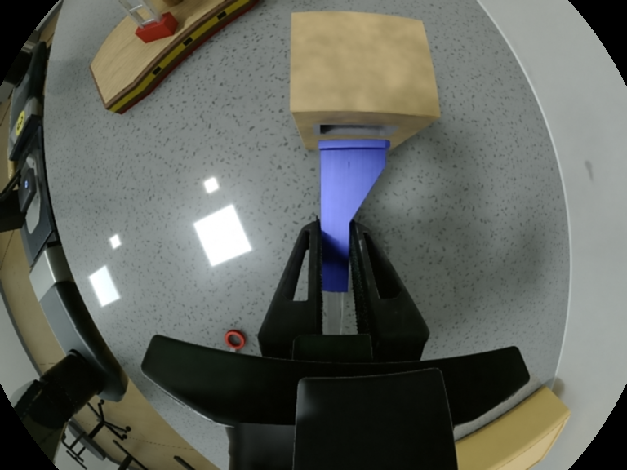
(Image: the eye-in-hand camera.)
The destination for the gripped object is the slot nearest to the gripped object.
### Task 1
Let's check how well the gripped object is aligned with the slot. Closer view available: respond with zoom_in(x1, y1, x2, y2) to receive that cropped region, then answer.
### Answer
zoom_in(160, 40, 470, 350)
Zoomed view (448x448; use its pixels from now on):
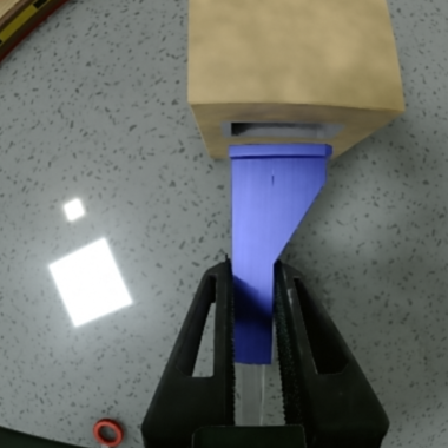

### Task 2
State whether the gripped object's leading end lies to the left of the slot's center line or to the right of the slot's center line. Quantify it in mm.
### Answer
0.2 mm left

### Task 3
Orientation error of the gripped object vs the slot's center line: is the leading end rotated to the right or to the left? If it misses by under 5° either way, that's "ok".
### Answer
ok

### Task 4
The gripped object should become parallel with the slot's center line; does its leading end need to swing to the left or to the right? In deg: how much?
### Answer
0.5° left

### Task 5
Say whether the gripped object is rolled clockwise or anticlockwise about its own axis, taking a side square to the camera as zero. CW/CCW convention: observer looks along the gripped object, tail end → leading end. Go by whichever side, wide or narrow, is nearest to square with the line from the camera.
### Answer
Anticlockwise

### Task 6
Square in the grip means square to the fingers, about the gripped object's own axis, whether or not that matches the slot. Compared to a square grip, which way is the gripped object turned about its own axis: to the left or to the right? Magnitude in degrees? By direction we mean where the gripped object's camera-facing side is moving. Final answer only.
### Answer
11.3° left

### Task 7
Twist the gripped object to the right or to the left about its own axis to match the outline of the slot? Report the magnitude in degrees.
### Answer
10.6° right

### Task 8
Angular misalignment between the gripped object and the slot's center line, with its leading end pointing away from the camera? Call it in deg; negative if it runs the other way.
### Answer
-0.3

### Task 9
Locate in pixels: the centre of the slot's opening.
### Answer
(281, 130)

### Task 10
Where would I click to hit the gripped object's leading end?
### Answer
(281, 148)

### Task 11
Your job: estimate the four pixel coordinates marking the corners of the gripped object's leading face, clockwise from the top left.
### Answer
(228, 145), (332, 143), (328, 153), (237, 154)

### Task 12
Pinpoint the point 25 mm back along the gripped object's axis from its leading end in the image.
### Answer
(282, 222)

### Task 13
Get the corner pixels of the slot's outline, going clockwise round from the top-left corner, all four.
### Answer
(230, 122), (336, 125), (323, 137), (231, 136)

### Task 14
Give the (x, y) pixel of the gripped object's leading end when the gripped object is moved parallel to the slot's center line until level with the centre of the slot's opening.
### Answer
(280, 129)
